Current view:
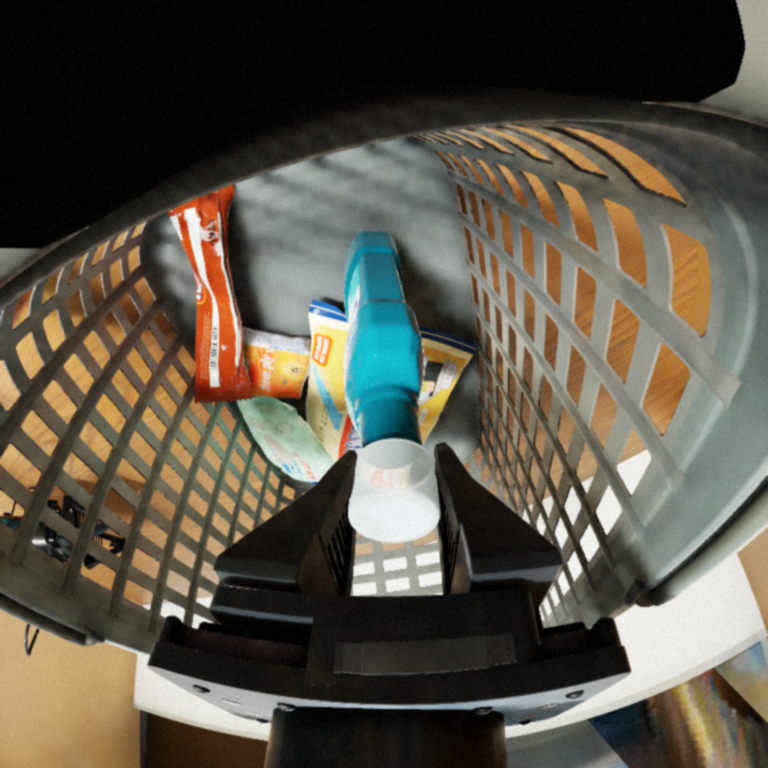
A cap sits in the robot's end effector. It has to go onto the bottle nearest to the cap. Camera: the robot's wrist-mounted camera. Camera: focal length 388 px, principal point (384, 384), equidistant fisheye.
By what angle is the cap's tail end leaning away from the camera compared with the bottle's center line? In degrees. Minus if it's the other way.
-7
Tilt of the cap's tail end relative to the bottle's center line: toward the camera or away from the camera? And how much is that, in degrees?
toward, 7 deg
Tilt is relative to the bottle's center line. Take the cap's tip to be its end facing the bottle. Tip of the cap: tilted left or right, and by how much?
Right by 5°
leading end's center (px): (394, 466)
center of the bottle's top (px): (392, 453)
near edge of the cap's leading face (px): (391, 437)
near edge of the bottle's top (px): (390, 434)
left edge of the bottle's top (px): (361, 457)
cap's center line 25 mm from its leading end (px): (394, 517)
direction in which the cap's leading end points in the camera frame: [0.02, -0.59, 0.81]
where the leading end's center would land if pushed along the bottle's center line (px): (392, 453)
